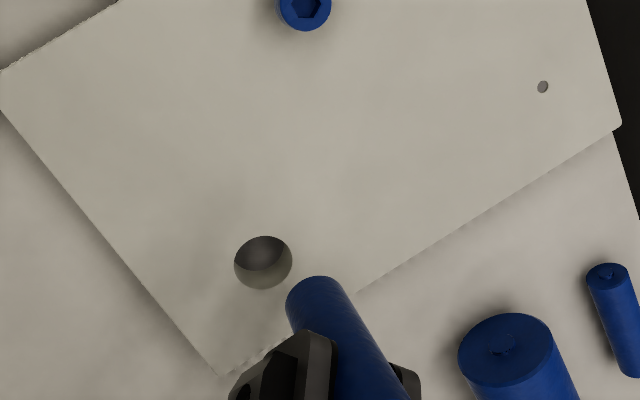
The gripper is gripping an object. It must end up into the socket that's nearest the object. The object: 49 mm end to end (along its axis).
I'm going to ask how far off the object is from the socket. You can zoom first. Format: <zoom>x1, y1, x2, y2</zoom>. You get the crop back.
<zoom>140, 120, 420, 400</zoom>
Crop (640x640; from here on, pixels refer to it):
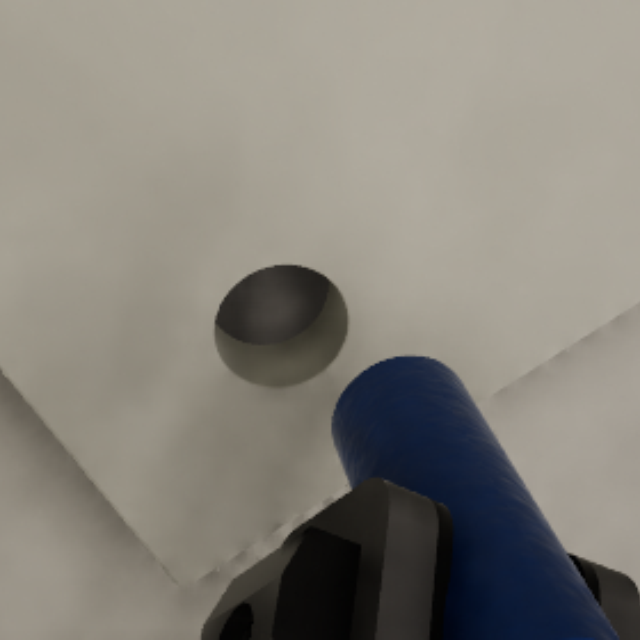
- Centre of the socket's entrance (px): (282, 327)
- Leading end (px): (400, 417)
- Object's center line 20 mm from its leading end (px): (450, 519)
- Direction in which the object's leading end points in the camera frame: [-0.26, -0.34, 0.91]
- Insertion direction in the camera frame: [-0.25, -0.33, 0.91]
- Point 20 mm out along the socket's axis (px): (310, 404)
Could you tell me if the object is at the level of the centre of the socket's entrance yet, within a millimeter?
No
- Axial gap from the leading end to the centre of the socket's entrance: 24.0 mm
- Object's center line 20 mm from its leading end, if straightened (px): (449, 517)
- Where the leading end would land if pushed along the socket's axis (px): (355, 325)
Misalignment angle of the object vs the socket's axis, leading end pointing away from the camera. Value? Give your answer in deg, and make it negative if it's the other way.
-1
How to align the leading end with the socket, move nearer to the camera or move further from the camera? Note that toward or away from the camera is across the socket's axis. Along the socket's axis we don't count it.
Nearer
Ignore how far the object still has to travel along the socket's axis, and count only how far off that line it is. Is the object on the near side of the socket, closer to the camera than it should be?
No
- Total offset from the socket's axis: 9.4 mm
